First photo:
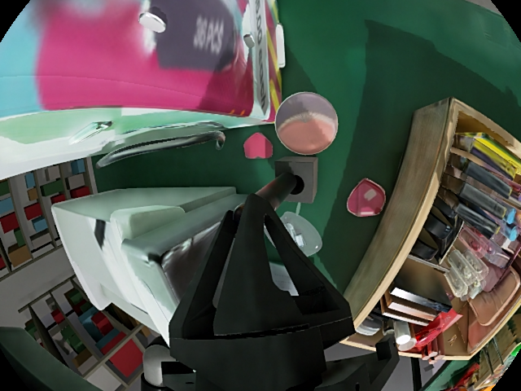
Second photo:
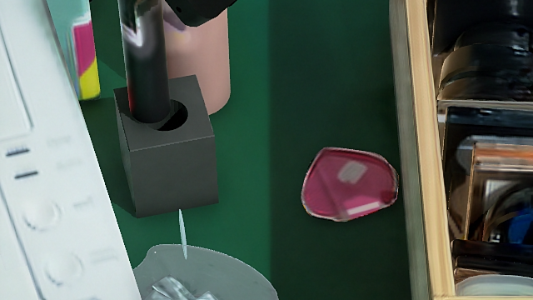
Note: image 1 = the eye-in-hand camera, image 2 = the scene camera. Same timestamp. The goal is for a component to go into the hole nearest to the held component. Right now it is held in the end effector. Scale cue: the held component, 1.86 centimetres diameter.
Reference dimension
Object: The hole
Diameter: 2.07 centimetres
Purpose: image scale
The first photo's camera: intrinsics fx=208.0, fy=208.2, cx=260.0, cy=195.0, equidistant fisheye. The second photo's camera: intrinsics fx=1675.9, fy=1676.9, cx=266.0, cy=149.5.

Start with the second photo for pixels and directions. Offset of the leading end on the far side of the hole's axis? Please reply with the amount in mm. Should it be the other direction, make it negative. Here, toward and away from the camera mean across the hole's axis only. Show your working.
The second photo: leading end at (150, 109), hole at (165, 114)
The first photo: leading end at (287, 181), hole at (294, 184)
Let g be the gap along the axis, d the offset away from the second photo's camera, and s the offset to the right in the second photo
s ≈ -6.5 mm
In the second photo it looks 2.9 mm out along the axis: 0.71 g + 0.71 d = 2.9
In the first photo it looks 1.2 mm out along the axis: 0.31 g - 0.81 d - 0.5 s = 1.2
Solving: g = 1.1 mm, d = 3.0 mm
Final answer: +3.0
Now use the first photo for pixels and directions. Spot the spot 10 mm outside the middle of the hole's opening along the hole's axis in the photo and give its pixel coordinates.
(291, 187)
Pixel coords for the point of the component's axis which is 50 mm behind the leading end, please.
(272, 195)
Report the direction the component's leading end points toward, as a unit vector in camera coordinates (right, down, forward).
[0.35, -0.28, 0.89]
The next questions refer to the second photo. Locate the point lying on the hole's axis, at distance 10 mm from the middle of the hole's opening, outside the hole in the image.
(164, 99)
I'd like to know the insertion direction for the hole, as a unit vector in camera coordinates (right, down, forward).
[0.02, 0.69, 0.72]
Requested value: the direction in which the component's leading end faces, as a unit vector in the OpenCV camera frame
[0.02, 0.69, 0.72]
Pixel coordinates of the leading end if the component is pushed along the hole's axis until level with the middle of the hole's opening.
(150, 111)
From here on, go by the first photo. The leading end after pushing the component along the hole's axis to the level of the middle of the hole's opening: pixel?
(288, 180)
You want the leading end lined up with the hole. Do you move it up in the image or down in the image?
down
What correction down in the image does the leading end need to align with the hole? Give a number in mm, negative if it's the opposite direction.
+3.5
